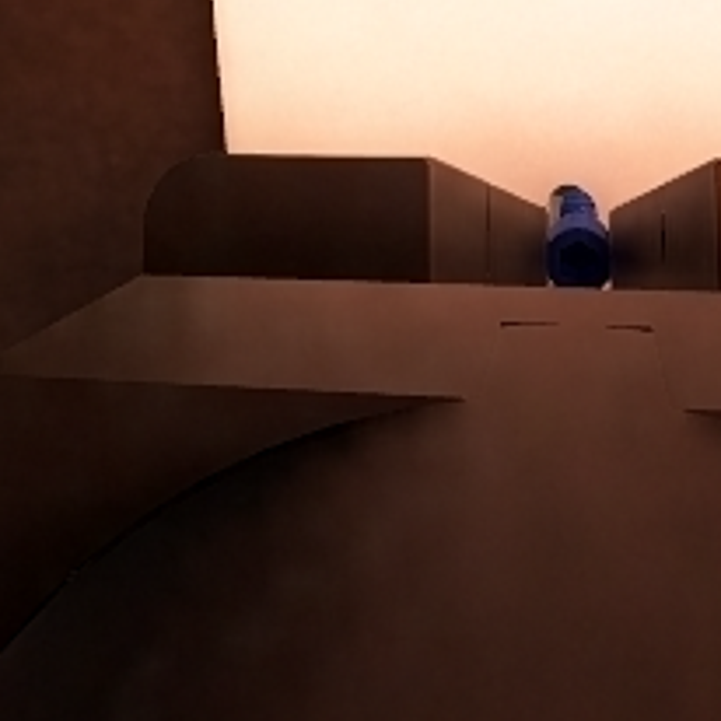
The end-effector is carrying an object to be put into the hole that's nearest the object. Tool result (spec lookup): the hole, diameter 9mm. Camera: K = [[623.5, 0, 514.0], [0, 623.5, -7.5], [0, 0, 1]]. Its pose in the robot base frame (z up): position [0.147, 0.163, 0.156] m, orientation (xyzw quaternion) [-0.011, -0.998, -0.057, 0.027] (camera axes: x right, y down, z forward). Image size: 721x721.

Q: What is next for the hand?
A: Tilt the object's back end 6.4° right and 9.0° away from the camera, pivoting on its leading end. Shift the object 2 mm left and 1 mm toward the camera. Then guide it straight in.
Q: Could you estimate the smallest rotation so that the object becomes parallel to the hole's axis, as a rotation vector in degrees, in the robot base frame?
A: [-7, -9, 0]
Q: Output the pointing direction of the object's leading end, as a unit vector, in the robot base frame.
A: [-0.15, 0.12, -0.98]
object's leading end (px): (578, 207)
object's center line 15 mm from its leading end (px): (578, 233)
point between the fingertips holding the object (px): (583, 234)
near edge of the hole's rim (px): (561, 185)
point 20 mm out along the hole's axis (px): (581, 249)
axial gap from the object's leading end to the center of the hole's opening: 2 mm
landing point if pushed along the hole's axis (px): (576, 203)
